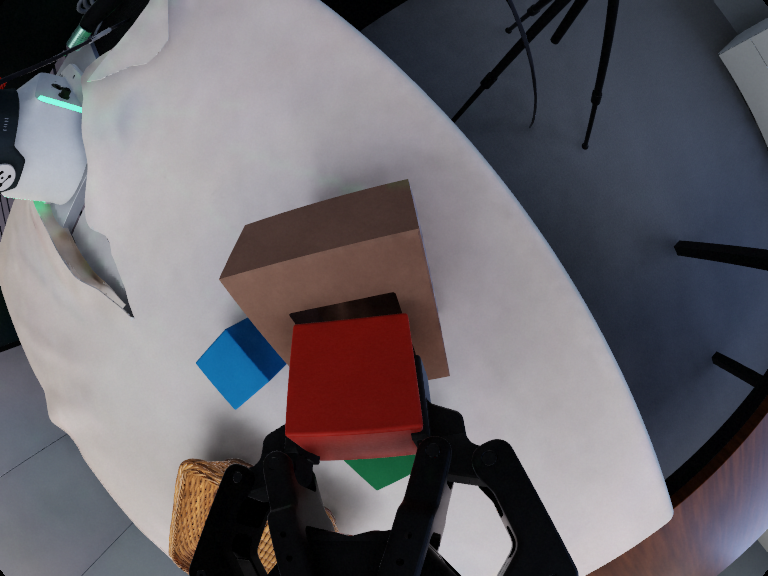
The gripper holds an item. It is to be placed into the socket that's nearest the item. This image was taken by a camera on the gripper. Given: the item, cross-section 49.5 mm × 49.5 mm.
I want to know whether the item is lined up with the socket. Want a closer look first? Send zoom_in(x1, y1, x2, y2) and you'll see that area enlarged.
zoom_in(240, 210, 530, 500)
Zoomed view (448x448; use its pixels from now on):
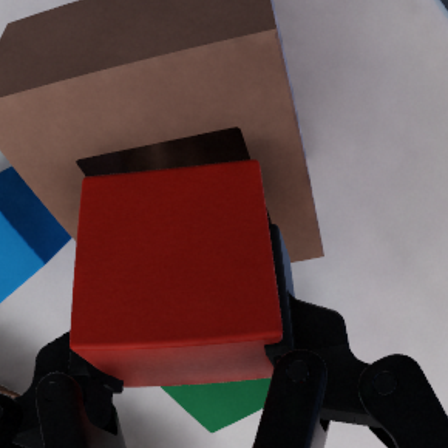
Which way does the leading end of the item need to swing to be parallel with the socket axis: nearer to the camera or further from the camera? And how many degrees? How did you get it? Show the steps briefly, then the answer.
If it were straight, the item would be seen about 54° from end-on
It's seen about 60° from end-on
Its tail end leans 60 - 54 = 6° further from the camera, so its leading end points nearer to the camera
Answer: Further, 6°
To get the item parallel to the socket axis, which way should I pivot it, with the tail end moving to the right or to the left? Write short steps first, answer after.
Leading end at (181, 211)
30 mm back along its center line: (185, 302)
If it were straight, that would be at (180, 298)
The difference has a component of 4.7 px to the right
At about 3.59 px/mm, that's 4.7 / 3.59 = 1.3 mm
Its tail end leans asin(1.3 / 30) = 2° that way, so its leading end points to the left
Answer: Left
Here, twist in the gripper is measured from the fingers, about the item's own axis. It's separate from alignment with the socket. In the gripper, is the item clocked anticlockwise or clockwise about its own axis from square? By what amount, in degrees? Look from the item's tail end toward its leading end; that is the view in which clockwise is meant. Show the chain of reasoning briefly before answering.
Across its leading end, its midline runs from (105, 218) to (261, 203)
Square in the fingers, that would run from (110, 225) to (259, 195)
So it's rolled about 11° clockwise
Answer: Clockwise, 11°
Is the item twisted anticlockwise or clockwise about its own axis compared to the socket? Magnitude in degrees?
Clockwise, 9°
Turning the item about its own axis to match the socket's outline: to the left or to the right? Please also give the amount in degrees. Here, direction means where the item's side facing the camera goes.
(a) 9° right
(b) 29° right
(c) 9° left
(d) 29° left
c
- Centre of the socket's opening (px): (180, 196)
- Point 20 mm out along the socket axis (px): (179, 249)
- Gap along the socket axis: 6.1 mm
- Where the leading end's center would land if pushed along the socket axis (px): (182, 196)
